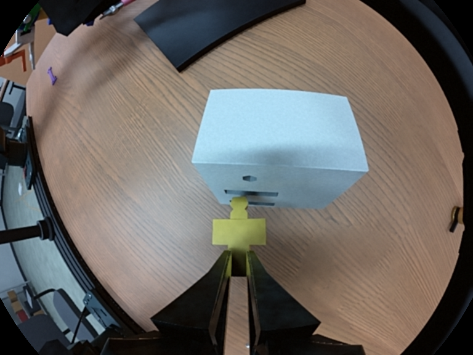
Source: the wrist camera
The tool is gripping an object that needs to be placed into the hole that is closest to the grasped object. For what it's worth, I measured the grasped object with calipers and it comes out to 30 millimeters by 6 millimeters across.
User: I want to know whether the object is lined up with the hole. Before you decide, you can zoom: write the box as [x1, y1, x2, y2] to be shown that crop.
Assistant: [180, 170, 330, 320]
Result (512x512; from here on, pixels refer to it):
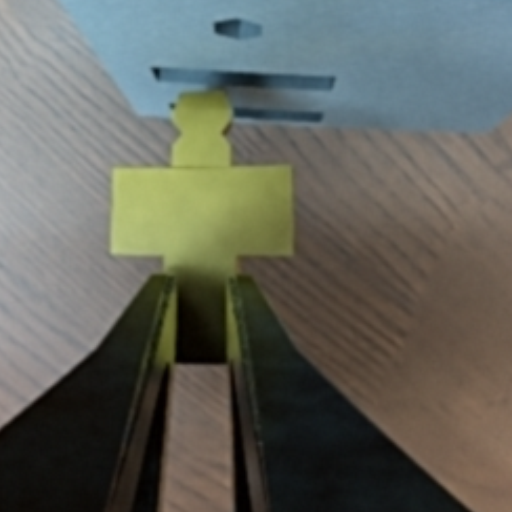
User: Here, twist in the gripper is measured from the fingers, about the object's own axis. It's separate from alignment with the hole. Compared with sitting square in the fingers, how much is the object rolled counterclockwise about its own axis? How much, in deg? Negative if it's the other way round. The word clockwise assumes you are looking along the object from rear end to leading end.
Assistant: 7
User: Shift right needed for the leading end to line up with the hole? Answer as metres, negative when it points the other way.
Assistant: 0.0067
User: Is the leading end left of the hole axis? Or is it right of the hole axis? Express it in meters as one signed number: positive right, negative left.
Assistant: -0.0067
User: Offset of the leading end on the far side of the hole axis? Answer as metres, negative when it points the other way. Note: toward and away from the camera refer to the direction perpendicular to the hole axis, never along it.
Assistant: -0.0002
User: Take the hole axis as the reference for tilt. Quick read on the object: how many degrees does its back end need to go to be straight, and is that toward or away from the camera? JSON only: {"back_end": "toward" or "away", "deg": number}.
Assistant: {"back_end": "toward", "deg": 3}
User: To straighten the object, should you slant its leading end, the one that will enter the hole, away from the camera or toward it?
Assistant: away
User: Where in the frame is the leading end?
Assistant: (203, 92)
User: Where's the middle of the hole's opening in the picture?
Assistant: (243, 79)
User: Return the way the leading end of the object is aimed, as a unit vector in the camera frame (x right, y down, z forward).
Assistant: [0.01, -0.94, 0.34]
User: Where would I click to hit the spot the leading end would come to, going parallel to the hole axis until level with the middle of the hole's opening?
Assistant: (205, 75)
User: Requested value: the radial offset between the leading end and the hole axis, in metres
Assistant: 0.0067 m
